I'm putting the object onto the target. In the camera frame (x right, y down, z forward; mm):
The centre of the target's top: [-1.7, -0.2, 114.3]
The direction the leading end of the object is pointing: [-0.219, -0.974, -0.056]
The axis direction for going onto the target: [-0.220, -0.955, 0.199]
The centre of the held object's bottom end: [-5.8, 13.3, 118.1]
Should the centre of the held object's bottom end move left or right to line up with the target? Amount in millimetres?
right, 7 mm
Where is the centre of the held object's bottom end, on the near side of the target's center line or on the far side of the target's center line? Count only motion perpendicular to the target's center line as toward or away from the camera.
far side
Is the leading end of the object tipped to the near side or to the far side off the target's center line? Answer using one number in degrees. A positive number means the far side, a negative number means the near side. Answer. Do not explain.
-15
